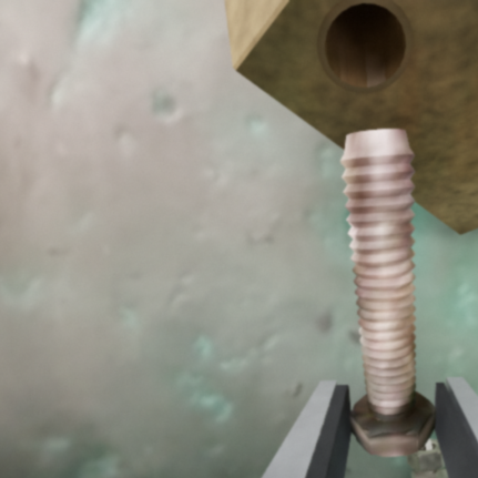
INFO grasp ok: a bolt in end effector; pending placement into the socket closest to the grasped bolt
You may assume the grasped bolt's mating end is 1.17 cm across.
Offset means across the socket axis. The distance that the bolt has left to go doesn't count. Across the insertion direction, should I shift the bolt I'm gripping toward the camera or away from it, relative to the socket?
I should shift it away from the camera.
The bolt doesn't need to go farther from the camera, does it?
Yes, it does.
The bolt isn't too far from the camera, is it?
No, it isn't.
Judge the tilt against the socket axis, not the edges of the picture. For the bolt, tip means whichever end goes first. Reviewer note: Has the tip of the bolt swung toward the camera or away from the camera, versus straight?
The tip has swung 30° toward the camera.
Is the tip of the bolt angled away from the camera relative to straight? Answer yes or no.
no
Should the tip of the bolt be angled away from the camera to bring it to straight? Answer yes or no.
yes
